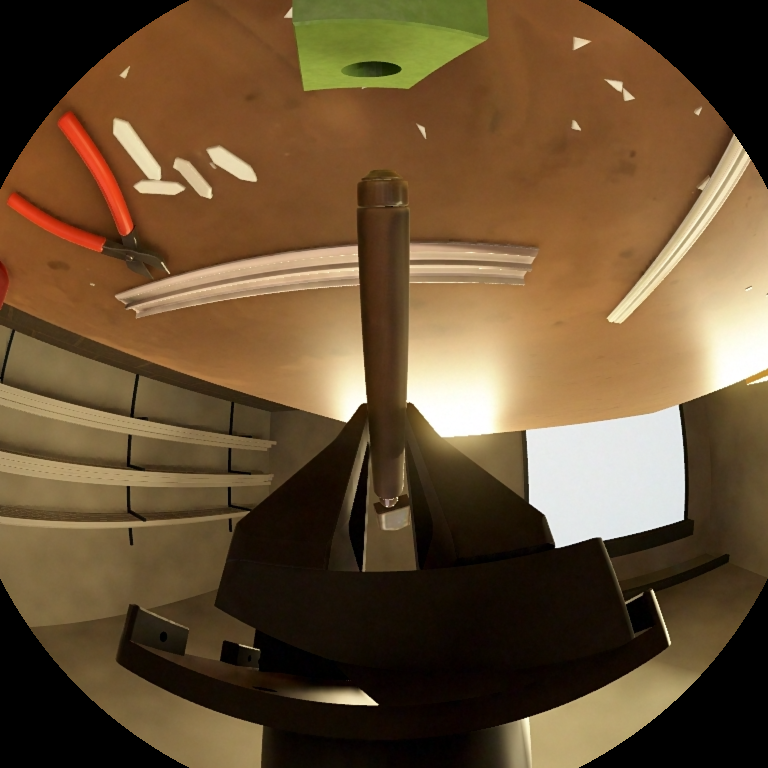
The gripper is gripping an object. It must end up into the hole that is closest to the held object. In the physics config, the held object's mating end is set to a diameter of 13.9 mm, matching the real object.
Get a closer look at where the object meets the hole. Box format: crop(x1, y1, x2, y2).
crop(170, 0, 560, 390)
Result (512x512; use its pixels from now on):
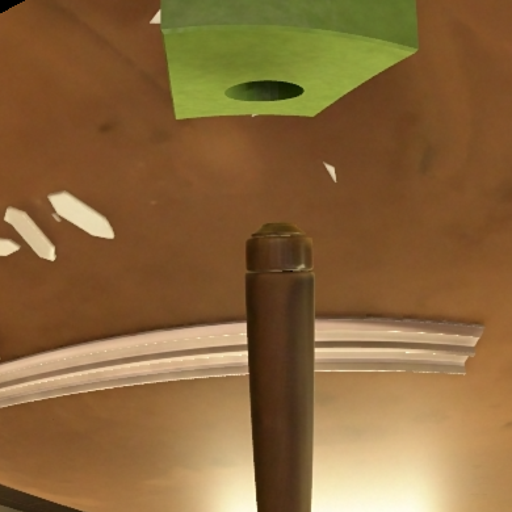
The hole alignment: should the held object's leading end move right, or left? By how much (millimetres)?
2 mm left
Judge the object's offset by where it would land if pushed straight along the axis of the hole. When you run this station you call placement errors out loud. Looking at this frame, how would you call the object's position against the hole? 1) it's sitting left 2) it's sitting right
2
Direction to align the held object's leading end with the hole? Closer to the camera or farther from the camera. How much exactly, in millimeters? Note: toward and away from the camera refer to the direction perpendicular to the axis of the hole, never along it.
4 mm farther
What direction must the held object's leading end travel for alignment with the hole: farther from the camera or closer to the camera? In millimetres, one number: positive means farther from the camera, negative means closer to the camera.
4
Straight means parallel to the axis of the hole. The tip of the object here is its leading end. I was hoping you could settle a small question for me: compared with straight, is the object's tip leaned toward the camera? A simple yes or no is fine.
No
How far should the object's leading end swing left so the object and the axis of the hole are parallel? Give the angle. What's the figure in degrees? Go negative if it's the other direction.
0
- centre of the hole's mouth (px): (264, 91)
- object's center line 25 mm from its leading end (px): (281, 339)
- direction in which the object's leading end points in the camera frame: [-0.02, -0.81, -0.58]
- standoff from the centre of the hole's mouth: 30 mm
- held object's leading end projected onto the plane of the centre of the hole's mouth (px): (275, 86)
